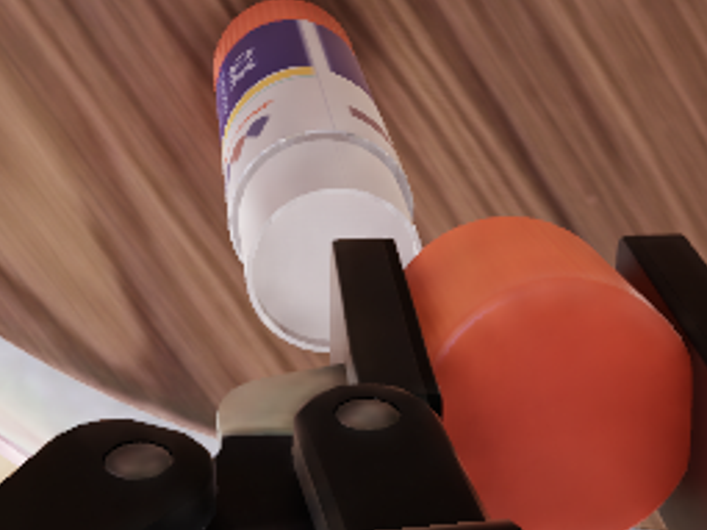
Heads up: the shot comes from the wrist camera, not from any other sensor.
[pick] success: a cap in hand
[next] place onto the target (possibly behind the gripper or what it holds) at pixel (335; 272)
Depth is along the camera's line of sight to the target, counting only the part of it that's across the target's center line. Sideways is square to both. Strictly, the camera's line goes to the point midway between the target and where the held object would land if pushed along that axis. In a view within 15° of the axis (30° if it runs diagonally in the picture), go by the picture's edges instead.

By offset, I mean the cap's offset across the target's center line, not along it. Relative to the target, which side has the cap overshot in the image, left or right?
Right

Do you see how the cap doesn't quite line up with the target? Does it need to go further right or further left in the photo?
It needs to go further left.

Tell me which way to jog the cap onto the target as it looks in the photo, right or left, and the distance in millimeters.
Left, 16 millimeters

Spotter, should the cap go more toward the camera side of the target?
No

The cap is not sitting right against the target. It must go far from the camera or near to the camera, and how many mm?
Far from the camera, by 4 mm.

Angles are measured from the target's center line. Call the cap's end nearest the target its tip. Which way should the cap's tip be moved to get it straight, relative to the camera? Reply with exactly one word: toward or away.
toward
